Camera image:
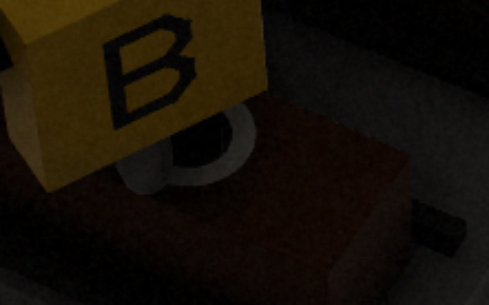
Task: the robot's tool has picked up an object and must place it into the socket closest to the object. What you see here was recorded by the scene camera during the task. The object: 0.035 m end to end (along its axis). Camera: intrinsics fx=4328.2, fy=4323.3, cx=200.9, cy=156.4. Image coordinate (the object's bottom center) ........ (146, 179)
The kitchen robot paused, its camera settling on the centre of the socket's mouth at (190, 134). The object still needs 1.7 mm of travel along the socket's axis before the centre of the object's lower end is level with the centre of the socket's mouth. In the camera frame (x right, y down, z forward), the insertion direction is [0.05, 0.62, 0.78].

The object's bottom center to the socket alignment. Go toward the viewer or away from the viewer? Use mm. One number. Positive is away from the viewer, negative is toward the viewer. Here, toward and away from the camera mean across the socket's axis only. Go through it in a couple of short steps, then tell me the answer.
Bottom at (146, 179), socket at (190, 134)
Gap along the axis ≈ 1.7 mm
Pushed straight in, it lands at (147, 189)
Its miss has a component of 50.4 px toward the viewer
Scale that way ≈ 7.36 px/mm
Offset = 50.4 / 7.36 = 6.8 mm
=> 6.8
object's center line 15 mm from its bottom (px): (135, 89)
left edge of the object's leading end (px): (122, 181)
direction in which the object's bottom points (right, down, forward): [0.07, 0.62, 0.78]
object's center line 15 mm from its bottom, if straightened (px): (138, 89)
